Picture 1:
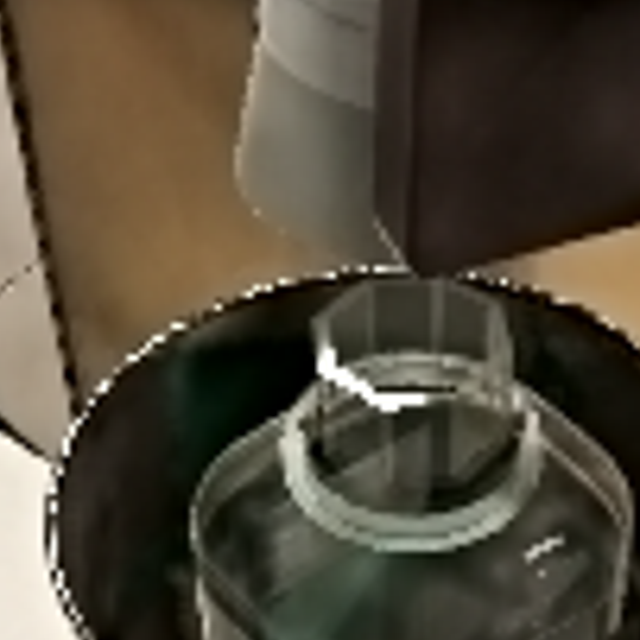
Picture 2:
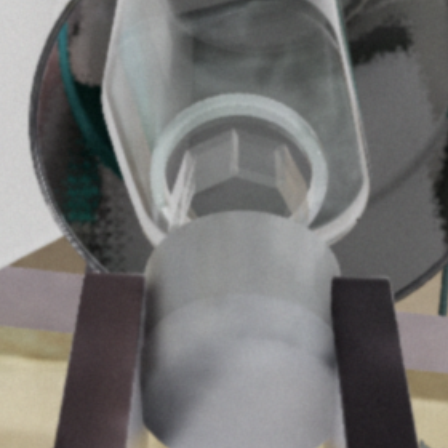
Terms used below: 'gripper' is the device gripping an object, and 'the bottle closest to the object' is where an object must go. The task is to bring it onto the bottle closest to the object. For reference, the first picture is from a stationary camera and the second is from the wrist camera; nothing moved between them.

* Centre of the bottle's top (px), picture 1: (411, 336)
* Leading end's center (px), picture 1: (376, 187)
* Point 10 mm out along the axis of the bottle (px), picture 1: (411, 246)
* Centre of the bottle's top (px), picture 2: (239, 228)
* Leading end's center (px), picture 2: (242, 281)
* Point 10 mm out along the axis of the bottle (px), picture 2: (239, 270)
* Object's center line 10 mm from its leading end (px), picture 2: (242, 345)
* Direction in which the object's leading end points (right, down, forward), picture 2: [-0.01, -0.73, 0.68]
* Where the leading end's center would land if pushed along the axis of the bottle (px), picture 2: (242, 209)
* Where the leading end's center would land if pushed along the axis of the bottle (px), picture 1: (380, 342)
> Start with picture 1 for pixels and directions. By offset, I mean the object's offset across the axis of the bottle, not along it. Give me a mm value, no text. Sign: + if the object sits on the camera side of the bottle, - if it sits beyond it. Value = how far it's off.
0.8
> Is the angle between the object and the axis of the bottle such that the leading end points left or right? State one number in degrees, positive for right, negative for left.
-11
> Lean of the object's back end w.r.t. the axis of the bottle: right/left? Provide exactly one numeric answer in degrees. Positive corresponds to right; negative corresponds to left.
11
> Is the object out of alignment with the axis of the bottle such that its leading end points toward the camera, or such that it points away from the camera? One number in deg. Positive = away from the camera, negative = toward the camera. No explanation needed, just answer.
-5
